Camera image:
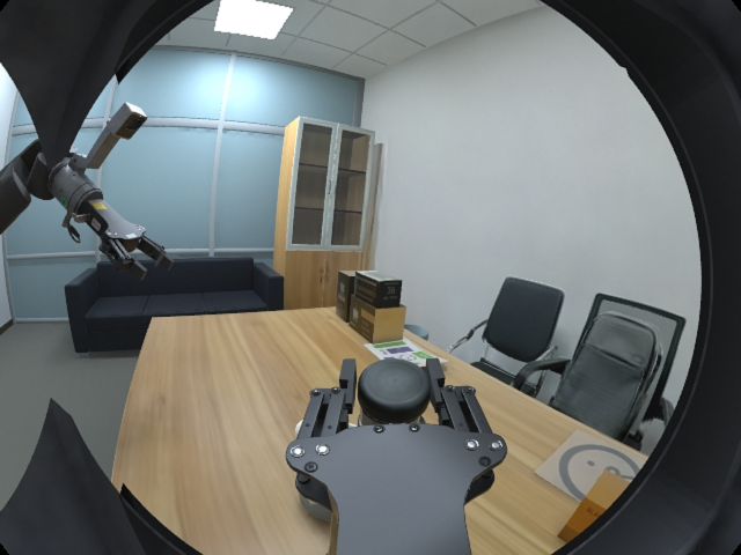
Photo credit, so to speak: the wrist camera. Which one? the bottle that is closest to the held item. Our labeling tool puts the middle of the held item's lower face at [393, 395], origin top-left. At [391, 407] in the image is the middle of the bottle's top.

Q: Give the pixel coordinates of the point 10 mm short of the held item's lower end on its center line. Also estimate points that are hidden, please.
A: [394, 384]

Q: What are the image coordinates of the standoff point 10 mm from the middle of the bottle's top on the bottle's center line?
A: [393, 393]

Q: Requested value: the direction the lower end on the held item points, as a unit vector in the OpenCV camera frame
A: [-0.03, 0.88, 0.47]

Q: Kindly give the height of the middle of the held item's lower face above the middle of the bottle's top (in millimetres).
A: 8.0

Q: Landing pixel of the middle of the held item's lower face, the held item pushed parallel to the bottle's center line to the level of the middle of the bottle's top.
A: [391, 406]

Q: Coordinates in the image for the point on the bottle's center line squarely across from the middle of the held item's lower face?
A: [393, 396]

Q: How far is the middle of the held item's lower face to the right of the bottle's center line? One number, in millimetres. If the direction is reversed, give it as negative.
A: 0.3

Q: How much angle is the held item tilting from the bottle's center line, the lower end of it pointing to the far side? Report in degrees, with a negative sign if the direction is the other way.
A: 17

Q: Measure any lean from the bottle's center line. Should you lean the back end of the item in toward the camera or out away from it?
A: away

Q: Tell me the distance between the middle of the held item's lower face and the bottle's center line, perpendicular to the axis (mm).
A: 0.6
